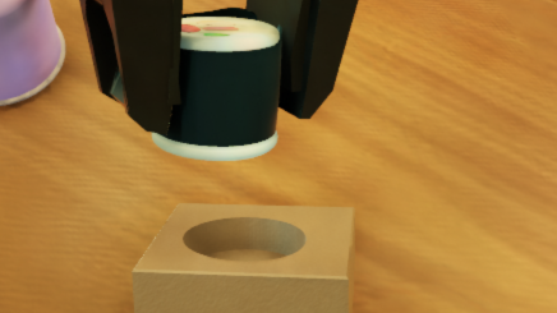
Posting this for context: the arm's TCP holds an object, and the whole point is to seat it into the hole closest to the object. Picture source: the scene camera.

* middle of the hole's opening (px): (244, 238)
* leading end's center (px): (215, 142)
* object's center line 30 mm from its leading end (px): (215, 26)
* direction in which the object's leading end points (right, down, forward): [-0.01, 0.94, 0.34]
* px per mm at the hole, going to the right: 3.6
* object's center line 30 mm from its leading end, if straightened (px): (211, 24)
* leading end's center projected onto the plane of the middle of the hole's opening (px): (218, 250)
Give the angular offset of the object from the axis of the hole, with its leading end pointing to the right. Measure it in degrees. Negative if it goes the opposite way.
-1.8
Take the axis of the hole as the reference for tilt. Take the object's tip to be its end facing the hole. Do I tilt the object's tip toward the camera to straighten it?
Yes.
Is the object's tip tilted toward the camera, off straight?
No.
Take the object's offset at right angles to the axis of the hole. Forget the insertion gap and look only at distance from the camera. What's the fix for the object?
Move it away from the camera.
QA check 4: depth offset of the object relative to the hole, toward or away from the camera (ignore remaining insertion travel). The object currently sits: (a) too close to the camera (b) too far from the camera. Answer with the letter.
a
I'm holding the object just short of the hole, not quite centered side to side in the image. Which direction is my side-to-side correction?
Rightward.
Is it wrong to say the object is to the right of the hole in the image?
Yes
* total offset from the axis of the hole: 11.8 mm
